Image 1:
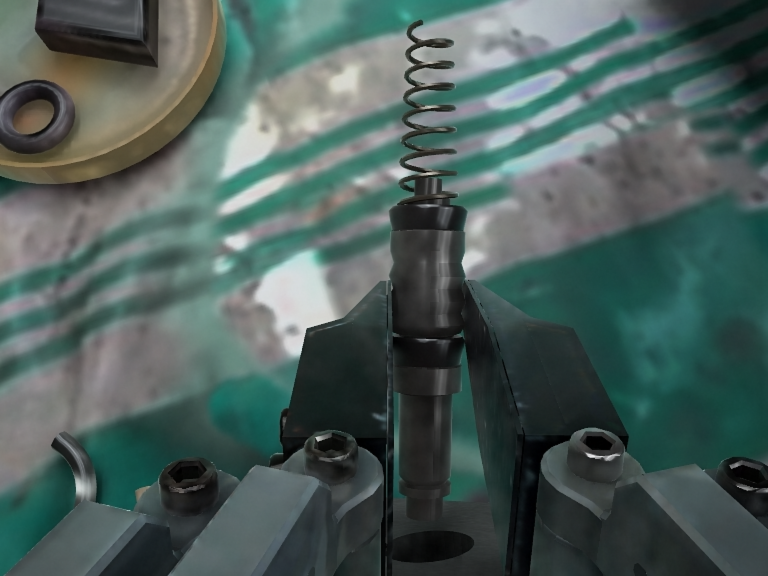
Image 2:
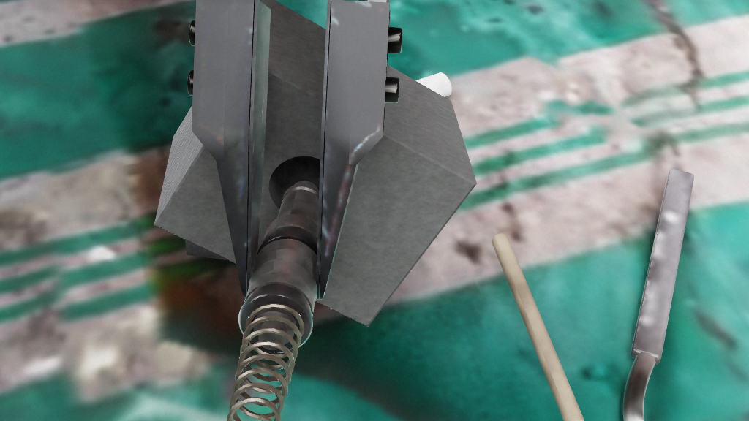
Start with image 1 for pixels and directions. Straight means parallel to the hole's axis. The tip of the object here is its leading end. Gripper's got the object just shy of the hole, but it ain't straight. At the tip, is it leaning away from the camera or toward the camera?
Away

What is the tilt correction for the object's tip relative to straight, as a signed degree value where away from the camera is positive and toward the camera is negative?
-2°

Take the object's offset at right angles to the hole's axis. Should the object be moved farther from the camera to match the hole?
Yes

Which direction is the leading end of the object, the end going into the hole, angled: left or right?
left

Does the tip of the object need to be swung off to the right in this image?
Yes.

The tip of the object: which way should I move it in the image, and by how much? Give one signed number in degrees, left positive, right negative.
-7°
